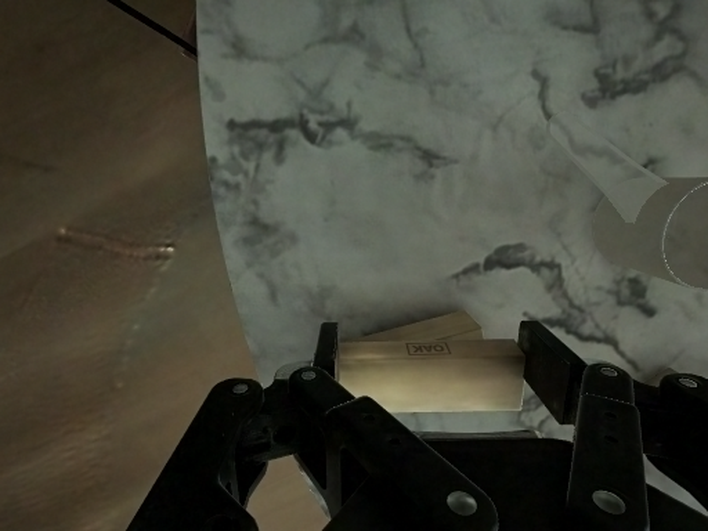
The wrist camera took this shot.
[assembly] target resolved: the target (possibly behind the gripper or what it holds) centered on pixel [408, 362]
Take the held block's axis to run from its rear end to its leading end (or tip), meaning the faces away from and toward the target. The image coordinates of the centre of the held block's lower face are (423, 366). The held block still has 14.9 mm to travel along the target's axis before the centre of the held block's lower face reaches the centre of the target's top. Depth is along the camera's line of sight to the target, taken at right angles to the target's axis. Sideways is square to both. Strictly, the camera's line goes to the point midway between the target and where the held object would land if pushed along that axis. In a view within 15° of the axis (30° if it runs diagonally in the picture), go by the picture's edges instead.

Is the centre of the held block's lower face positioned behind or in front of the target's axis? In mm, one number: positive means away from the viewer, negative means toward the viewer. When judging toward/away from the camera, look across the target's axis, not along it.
-3.6

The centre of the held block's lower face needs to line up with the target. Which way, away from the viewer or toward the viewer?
Away

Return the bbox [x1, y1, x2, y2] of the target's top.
[327, 327, 488, 396]

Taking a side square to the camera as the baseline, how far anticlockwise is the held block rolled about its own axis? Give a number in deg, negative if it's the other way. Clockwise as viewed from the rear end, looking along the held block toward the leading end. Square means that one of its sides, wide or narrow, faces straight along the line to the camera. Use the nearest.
-17

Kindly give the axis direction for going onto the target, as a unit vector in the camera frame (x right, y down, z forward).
[-0.06, -0.22, 0.97]

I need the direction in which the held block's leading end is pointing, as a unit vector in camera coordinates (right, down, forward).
[-0.01, -0.31, 0.95]

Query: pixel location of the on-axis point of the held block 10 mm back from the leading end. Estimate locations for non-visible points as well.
(427, 379)

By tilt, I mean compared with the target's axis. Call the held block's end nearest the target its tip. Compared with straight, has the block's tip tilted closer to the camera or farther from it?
Closer to the camera.

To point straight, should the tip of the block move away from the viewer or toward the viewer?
away

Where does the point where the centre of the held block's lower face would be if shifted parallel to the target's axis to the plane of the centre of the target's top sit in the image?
(416, 351)

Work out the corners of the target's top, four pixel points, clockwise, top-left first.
(327, 368), (483, 327), (488, 356), (335, 396)

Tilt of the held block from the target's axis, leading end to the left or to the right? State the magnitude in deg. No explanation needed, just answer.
Right, 5°

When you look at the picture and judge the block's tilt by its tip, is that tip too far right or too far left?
The tip is too far right.

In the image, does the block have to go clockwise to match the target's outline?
No.

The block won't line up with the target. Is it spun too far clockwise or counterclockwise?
It's spun 13° too far clockwise.
